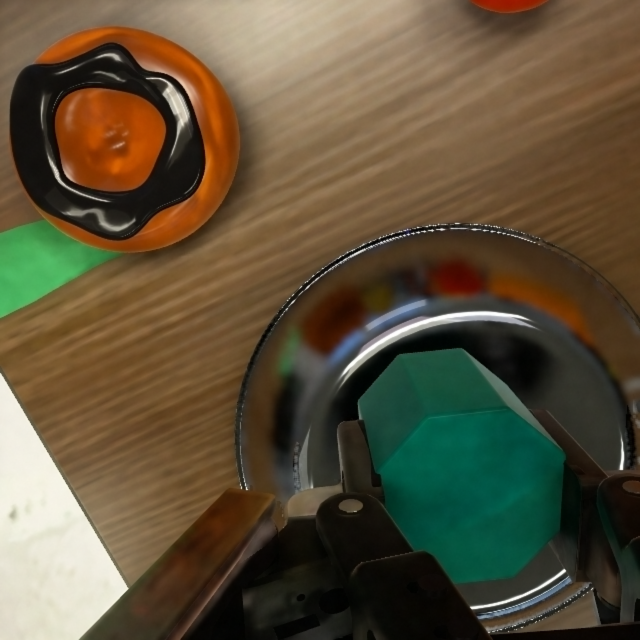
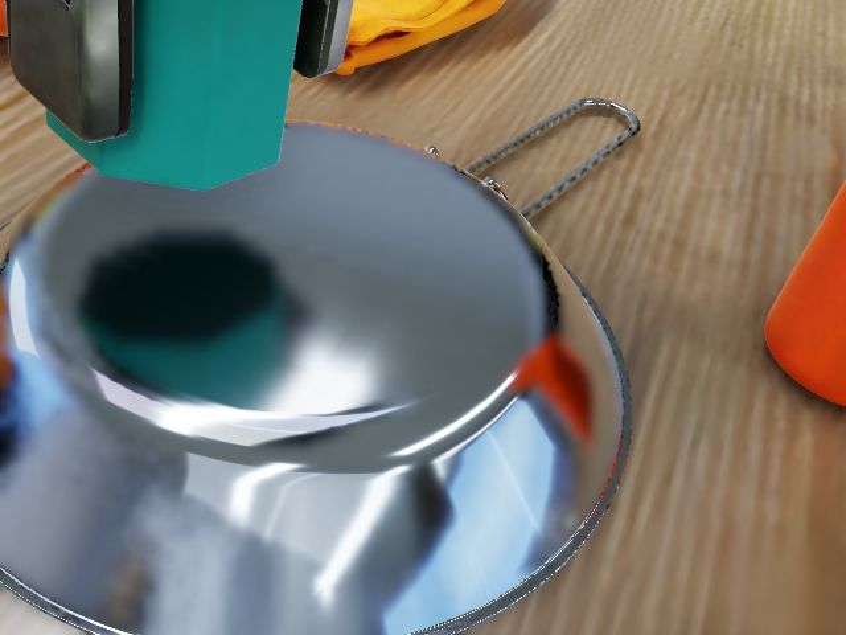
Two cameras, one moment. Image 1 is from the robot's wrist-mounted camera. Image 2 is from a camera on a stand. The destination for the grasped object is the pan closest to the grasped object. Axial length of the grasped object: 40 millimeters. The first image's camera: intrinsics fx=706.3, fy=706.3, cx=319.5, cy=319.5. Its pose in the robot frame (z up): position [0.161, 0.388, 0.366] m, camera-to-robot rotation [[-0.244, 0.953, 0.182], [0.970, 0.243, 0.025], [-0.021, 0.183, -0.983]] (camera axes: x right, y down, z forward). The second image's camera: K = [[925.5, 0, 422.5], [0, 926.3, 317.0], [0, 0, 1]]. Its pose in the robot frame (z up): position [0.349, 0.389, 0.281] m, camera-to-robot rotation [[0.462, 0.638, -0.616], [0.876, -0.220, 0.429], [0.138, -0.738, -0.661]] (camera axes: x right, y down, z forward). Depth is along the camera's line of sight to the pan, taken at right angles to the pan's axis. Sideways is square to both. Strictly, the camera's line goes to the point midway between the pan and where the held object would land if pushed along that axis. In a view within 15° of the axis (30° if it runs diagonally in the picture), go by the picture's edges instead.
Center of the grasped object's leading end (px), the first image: (433, 421)
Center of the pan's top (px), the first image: (462, 475)
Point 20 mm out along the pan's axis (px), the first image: (476, 507)
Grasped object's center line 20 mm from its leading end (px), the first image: (450, 456)
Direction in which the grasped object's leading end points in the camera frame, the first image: [-0.03, -0.25, 0.97]
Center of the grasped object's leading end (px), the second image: (172, 121)
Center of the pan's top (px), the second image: (295, 248)
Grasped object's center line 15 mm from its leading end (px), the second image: (176, 41)
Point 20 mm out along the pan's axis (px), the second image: (301, 153)
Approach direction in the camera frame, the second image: [-0.14, 0.74, 0.66]
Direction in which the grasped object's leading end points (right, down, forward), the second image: [-0.22, 0.72, 0.66]
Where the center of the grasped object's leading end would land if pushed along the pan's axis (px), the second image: (175, 205)
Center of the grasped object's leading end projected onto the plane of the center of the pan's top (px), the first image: (425, 400)
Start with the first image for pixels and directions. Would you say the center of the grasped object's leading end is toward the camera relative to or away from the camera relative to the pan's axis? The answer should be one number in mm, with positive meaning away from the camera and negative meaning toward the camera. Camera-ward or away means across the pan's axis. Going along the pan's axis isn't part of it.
-24.4
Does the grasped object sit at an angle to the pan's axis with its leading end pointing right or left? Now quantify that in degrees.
1° left
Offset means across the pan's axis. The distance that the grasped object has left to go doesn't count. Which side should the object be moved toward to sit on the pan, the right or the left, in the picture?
right
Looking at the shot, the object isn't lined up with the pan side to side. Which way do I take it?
Right
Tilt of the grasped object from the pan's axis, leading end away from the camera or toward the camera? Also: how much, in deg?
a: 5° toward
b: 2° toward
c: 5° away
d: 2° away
a
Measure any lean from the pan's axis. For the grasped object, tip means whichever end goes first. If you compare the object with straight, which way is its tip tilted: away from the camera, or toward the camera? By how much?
Toward the camera, 5 degrees
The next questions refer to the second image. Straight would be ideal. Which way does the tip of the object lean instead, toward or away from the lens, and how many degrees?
Away from the lens, 2°
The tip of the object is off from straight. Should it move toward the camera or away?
toward
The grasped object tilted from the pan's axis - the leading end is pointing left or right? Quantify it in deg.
5° left
